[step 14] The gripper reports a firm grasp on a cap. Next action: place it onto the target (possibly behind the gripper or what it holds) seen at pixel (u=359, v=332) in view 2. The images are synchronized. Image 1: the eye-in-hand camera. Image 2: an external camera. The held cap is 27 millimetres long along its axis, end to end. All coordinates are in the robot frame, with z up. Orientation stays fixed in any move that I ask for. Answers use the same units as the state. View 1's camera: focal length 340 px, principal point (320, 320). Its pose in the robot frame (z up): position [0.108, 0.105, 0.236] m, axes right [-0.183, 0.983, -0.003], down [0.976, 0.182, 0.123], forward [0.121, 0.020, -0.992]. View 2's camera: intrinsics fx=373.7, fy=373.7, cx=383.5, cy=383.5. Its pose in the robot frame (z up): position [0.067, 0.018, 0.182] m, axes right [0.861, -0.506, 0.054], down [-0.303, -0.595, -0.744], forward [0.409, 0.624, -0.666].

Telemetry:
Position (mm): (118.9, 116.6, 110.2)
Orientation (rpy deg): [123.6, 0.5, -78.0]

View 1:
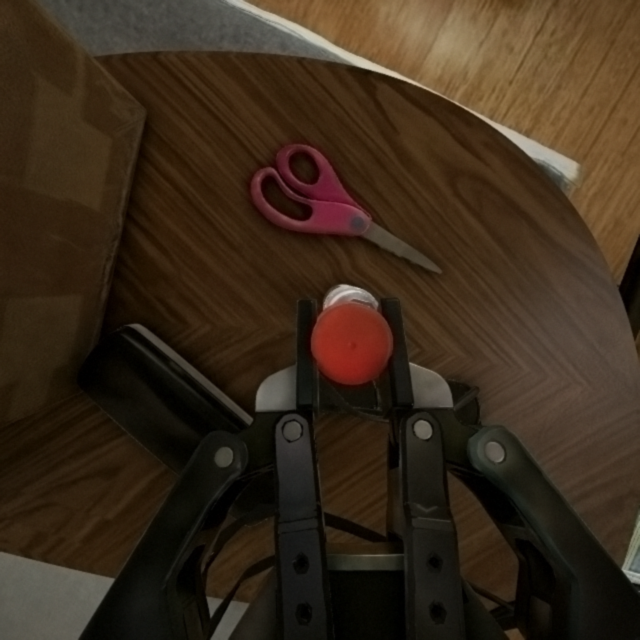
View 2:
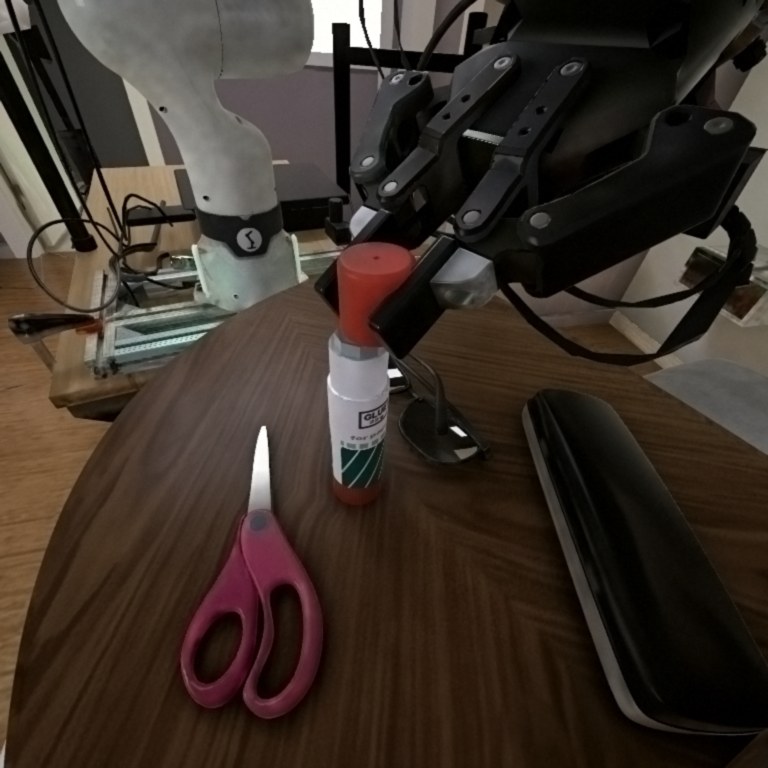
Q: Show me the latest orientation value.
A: [123.6, 0.5, -78.0]
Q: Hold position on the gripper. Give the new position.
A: (118.9, 116.6, 110.2)
